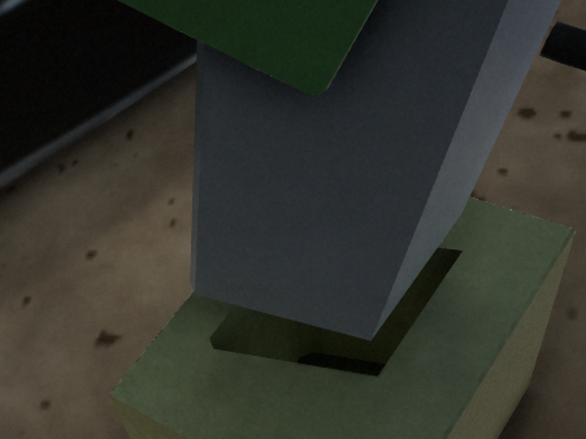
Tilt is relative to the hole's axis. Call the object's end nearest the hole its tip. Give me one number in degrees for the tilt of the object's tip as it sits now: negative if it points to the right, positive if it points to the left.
+11°
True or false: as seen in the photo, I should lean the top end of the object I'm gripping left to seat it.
True
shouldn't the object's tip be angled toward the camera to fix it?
yes
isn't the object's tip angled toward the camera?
no
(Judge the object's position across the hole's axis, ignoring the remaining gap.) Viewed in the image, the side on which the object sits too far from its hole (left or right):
Left
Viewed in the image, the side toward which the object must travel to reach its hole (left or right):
Right
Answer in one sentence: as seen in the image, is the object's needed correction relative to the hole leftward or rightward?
Its needed correction is rightward.
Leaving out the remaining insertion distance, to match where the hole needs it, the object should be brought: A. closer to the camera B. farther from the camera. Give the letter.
B
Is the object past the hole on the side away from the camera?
No
